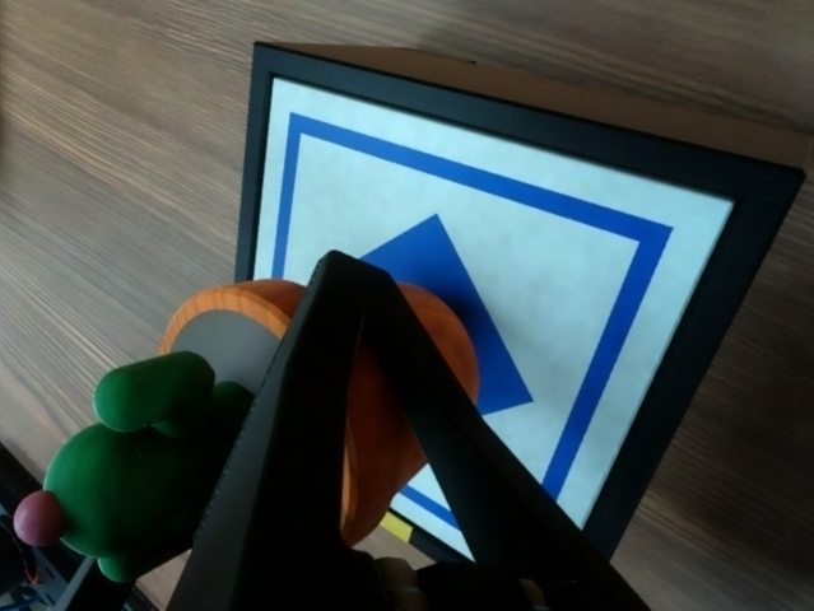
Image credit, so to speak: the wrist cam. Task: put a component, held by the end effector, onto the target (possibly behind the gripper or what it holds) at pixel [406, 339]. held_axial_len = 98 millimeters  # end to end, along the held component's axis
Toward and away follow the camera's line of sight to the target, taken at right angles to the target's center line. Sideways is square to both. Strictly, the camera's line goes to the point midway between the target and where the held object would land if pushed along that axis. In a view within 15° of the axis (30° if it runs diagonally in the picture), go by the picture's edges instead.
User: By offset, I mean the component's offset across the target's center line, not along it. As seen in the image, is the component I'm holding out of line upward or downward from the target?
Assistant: downward
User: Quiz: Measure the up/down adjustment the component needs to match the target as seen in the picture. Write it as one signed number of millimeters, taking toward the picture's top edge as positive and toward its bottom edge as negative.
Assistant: +5 mm
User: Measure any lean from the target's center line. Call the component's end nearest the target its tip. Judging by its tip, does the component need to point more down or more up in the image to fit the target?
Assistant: up
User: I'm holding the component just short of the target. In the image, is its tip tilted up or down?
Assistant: Down
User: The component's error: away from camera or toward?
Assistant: Toward the camera.
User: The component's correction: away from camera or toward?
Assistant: Away from the camera.
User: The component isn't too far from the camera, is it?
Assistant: No, it isn't.
